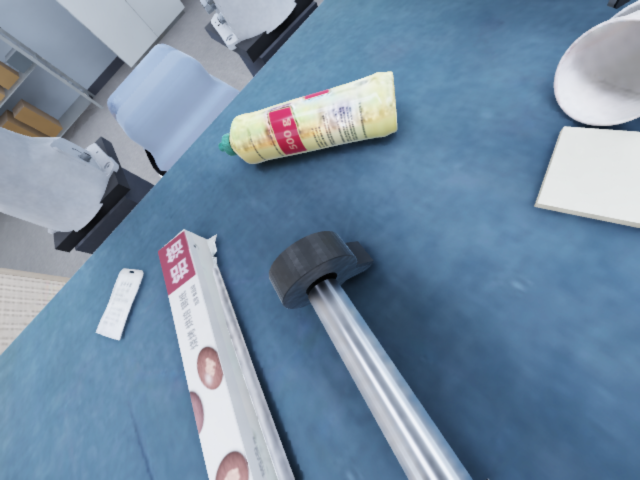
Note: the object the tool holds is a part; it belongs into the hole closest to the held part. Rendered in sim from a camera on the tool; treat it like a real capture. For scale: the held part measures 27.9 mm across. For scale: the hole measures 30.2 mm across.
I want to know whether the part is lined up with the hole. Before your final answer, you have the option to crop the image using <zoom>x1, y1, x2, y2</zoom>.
<zoom>250, 270, 430, 450</zoom>
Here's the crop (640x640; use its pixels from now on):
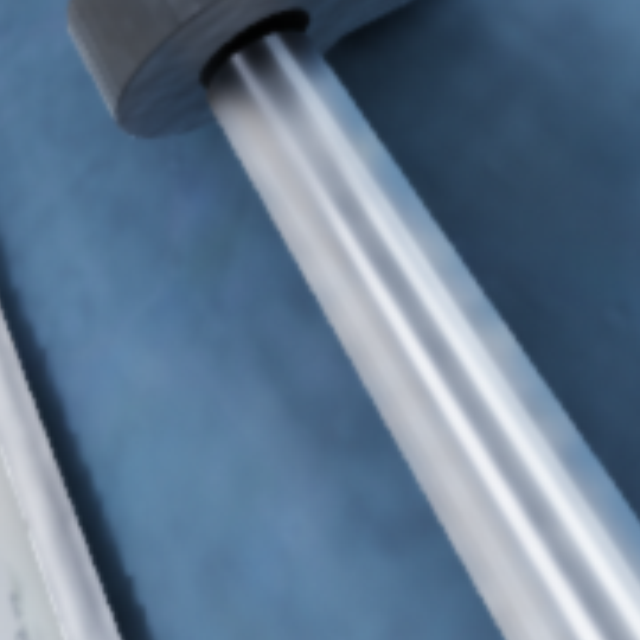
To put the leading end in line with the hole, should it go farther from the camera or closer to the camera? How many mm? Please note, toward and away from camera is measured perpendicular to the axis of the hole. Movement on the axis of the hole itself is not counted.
Hard to tell from this view: somewhere between 7.0 mm closer and 3.0 mm farther. A closer look or another angle would help.
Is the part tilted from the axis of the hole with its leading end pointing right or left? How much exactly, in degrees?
0°
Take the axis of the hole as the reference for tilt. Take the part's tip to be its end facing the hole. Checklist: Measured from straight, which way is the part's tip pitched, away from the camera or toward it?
The tip is pitched 8° away from the camera.
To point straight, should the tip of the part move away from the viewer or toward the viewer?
toward
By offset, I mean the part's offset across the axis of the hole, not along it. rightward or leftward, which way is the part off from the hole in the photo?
leftward
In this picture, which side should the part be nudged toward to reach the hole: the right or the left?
It should be nudged toward the right.
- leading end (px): [259, 70]
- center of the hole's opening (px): [255, 49]
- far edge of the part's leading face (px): [273, 92]
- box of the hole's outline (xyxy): [199, 8, 310, 88]
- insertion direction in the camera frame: [-0.51, -0.72, 0.48]
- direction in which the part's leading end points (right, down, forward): [-0.47, -0.65, 0.60]
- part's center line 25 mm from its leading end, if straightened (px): [318, 162]
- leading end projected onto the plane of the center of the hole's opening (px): [251, 57]
